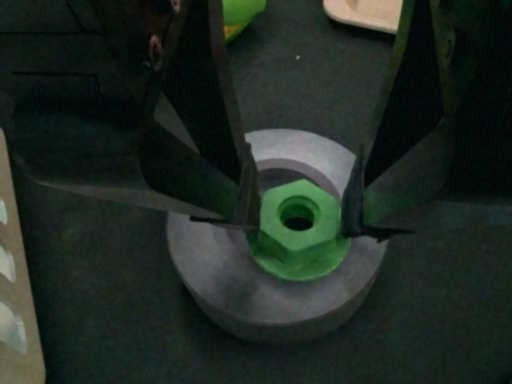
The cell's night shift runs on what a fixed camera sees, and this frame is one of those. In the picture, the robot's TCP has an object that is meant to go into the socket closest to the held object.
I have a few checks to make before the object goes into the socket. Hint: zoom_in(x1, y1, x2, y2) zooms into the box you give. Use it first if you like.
zoom_in(190, 120, 450, 380)
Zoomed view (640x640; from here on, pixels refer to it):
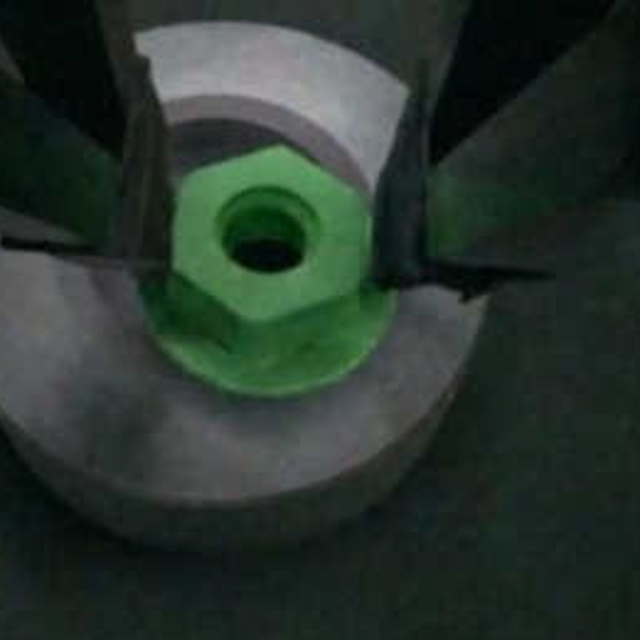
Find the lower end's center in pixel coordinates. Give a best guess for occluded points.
(264, 279)
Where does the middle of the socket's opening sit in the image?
(211, 225)
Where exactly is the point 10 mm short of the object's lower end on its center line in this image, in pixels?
(267, 238)
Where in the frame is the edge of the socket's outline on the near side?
(211, 350)
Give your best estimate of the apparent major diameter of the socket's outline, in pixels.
267
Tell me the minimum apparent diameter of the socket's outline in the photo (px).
231
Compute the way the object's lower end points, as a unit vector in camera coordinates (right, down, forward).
[0.06, 0.60, 0.80]
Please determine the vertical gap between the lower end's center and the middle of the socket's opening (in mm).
2.0
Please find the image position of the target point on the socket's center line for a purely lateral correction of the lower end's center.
(211, 218)
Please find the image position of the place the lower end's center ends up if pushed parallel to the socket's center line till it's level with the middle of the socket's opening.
(264, 285)
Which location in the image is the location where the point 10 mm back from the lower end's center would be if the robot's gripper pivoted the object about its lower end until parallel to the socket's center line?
(266, 243)
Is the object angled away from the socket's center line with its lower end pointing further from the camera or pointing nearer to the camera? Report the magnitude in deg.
4° nearer
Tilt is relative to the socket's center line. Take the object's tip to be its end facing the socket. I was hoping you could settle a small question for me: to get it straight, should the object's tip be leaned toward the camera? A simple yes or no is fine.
No
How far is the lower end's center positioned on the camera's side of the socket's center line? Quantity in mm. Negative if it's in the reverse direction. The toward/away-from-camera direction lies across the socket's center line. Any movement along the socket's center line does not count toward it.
9.6
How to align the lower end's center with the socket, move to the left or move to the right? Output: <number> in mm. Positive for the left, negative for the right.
7.2
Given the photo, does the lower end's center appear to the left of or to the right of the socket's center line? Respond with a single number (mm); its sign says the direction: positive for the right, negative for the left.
7.2
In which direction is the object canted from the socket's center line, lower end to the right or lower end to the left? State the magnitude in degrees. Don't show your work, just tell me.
1° left
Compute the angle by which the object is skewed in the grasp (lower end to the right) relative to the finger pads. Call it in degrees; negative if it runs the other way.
-1
